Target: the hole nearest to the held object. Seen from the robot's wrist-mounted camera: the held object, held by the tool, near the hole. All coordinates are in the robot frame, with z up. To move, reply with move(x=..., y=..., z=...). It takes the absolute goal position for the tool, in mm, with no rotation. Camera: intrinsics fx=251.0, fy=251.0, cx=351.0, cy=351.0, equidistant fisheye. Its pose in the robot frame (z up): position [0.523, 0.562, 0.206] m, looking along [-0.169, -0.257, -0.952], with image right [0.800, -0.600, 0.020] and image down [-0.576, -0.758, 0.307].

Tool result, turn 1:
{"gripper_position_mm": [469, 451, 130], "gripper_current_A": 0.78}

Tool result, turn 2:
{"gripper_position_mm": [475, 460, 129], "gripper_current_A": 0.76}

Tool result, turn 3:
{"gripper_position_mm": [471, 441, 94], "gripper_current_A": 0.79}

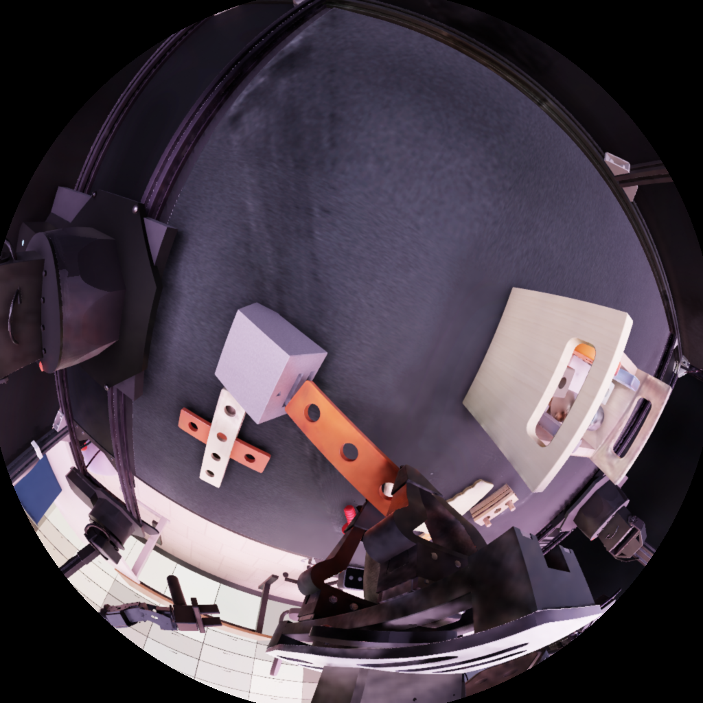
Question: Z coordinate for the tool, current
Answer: 94

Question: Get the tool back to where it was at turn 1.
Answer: move(x=469, y=451, z=130)
